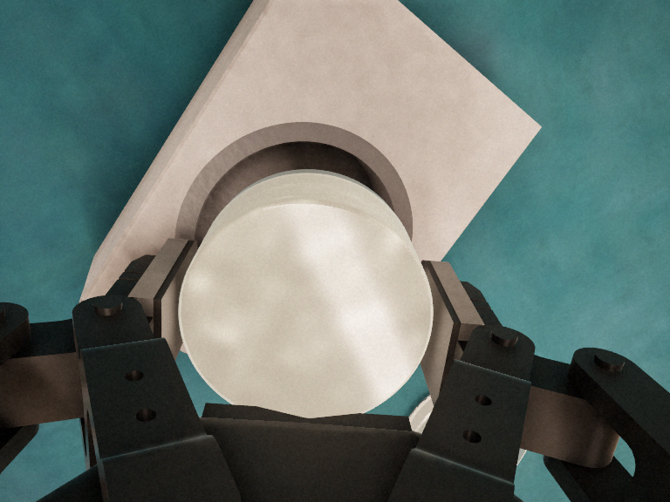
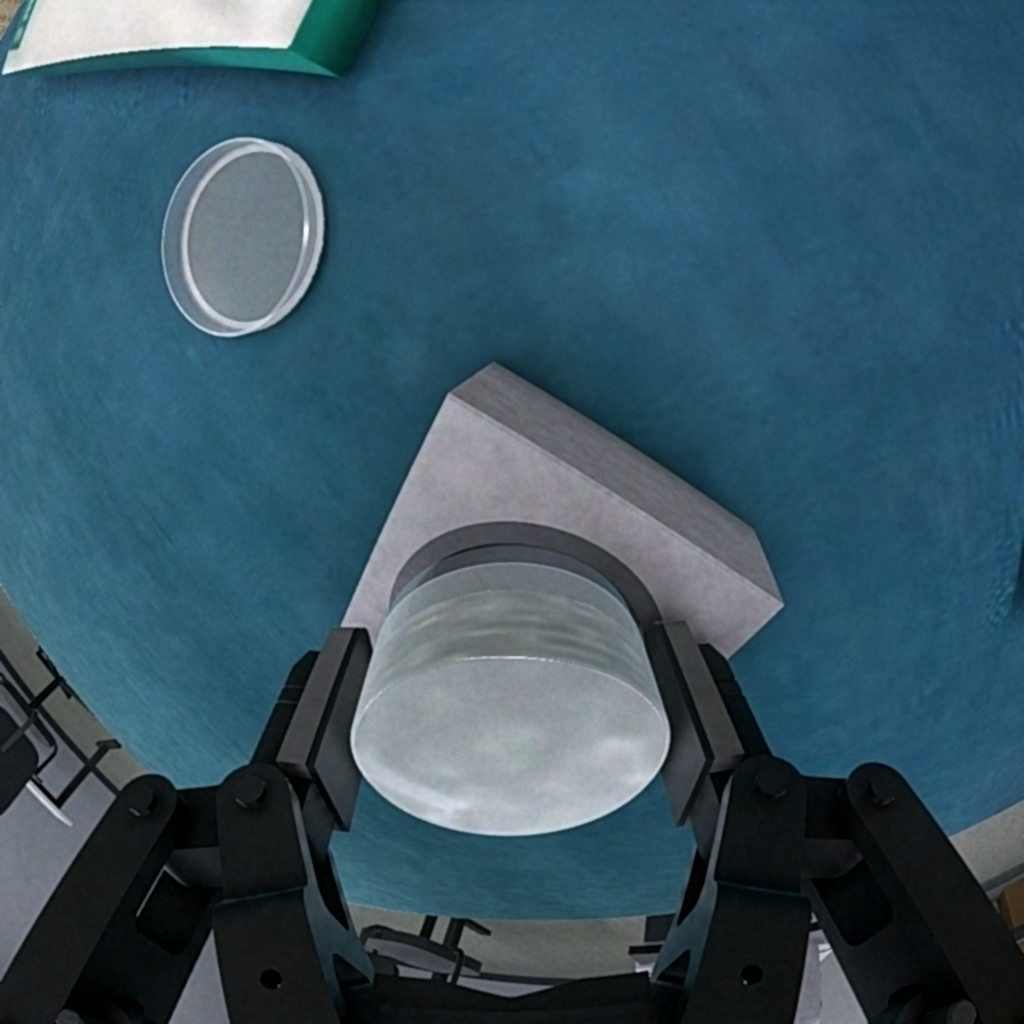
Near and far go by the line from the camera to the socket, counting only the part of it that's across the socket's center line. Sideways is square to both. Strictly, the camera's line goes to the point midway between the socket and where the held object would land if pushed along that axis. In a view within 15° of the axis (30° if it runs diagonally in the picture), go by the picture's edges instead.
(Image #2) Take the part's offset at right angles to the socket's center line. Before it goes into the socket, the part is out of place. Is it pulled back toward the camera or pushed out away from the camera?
Pulled back
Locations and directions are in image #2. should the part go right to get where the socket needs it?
yes
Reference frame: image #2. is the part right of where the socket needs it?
no
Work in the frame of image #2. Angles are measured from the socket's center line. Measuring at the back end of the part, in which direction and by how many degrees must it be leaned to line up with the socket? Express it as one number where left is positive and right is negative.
+12.7°
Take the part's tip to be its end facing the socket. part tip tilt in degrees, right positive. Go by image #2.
-12.7
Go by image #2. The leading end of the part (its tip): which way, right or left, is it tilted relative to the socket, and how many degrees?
Left, 12.7°
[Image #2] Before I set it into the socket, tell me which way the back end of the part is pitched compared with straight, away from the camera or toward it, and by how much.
Toward the camera by 2.9°
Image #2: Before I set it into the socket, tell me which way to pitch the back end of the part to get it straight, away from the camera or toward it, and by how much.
Away from the camera by 2.9°
